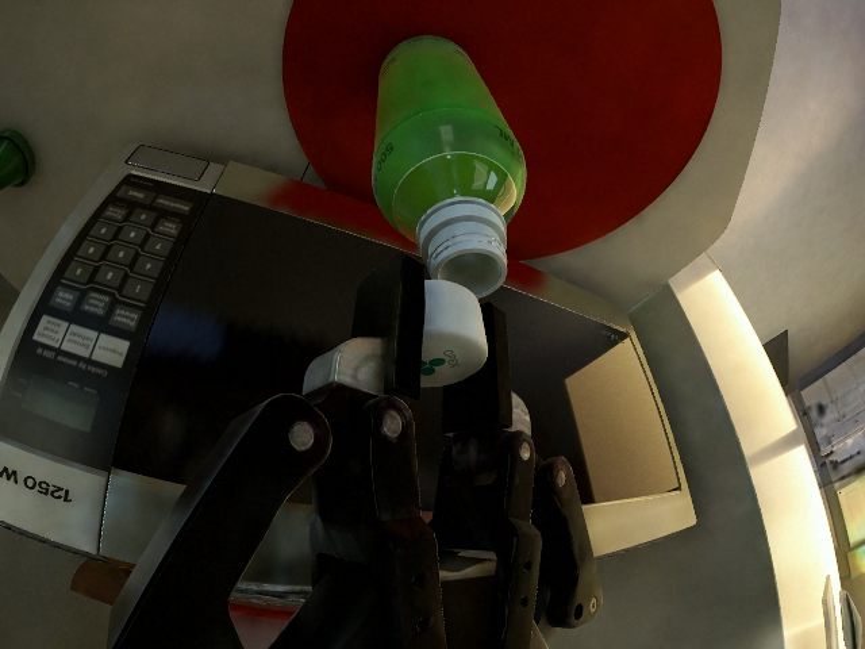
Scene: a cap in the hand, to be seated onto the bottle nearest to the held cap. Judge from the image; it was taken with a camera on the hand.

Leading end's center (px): (428, 312)
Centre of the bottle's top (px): (469, 276)
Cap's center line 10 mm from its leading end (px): (431, 340)
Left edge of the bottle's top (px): (431, 281)
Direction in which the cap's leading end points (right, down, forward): [-0.09, -0.80, 0.59]
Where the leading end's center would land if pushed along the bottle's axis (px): (425, 275)
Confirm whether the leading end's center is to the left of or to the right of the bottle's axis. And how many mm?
Left, 14.0 mm
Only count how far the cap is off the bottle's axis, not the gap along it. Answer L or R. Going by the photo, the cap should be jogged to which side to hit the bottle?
R
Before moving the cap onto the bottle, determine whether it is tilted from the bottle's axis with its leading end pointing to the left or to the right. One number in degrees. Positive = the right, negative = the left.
0
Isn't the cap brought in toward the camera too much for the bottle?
Yes
